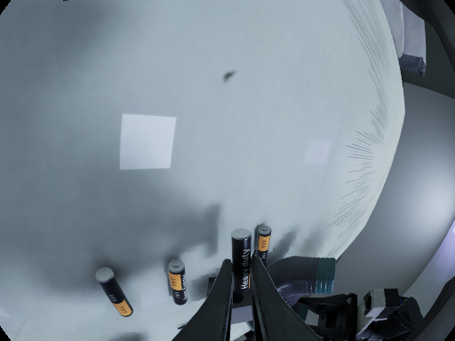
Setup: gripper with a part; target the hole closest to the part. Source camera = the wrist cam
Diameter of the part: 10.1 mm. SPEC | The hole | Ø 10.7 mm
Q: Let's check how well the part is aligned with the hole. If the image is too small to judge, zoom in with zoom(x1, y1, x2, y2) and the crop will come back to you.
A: zoom(180, 240, 280, 340)
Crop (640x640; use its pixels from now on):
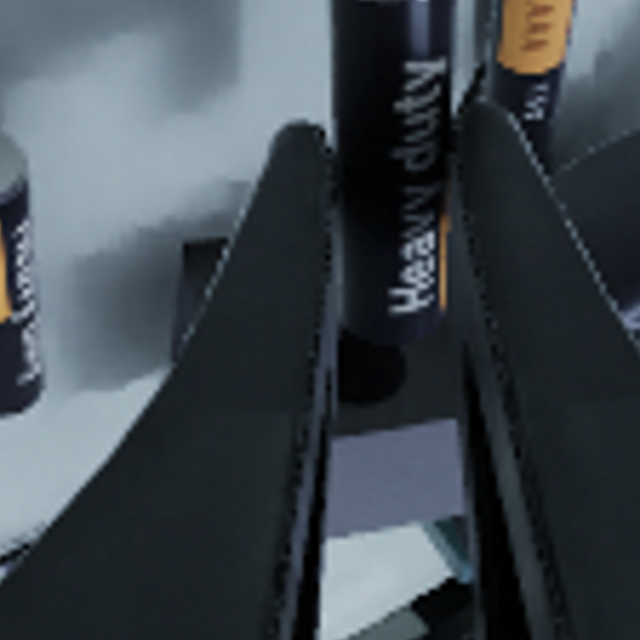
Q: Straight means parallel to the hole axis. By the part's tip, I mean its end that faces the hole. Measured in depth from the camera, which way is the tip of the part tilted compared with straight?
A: Toward the camera
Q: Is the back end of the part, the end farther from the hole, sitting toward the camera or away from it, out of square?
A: Away from it
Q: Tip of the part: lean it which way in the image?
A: Left
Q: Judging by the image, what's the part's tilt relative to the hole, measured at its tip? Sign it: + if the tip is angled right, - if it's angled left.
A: 11.1°
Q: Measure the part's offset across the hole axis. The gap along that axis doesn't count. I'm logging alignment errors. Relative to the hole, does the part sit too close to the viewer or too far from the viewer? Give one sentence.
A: It sits too close to the viewer.
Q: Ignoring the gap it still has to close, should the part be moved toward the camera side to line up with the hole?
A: No
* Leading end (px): (391, 316)
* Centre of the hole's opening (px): (359, 365)
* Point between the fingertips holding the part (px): (391, 156)
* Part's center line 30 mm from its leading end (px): (392, 95)
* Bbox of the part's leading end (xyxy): [340, 281, 442, 354]
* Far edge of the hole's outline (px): (372, 329)
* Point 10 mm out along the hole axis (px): (375, 321)
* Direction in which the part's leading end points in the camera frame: [0.04, 0.97, 0.26]
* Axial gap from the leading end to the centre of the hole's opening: 19.4 mm
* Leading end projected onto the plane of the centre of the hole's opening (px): (359, 404)
